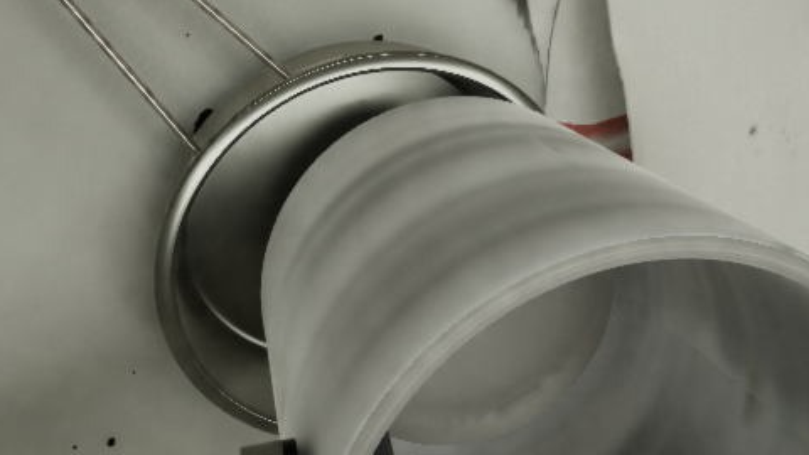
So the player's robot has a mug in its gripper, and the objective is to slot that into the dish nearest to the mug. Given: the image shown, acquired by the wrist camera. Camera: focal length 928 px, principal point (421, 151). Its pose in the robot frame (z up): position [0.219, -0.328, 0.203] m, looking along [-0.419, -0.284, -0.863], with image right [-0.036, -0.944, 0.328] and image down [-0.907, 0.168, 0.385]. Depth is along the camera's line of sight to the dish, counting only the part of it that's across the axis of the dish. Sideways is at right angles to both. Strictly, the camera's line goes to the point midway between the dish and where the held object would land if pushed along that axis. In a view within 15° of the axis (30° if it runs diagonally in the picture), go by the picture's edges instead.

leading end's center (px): (451, 280)
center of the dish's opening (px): (383, 263)
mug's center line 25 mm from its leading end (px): (483, 326)
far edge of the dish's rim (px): (467, 389)
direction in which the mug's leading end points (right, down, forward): [-0.22, -0.22, 0.95]
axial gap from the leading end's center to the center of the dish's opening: 10.8 mm
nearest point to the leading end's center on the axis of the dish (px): (398, 288)
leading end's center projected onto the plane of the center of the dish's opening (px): (434, 256)
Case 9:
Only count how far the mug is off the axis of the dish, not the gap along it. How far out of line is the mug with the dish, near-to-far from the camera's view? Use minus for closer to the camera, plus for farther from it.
+6.0 mm
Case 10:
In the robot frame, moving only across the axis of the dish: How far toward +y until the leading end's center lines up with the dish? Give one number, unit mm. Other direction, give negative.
12.1
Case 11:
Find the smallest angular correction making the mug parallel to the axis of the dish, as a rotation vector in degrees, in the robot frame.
[6, -11, 0]
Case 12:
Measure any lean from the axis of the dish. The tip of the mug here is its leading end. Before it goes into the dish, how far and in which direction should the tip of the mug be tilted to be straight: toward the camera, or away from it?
12.5° toward the camera
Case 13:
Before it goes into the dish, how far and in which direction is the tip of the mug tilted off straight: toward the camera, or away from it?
12.5° away from the camera
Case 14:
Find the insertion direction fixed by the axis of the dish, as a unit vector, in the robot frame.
[0.00, 0.00, -1.00]
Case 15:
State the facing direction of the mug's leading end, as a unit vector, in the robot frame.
[-0.19, -0.10, -0.98]
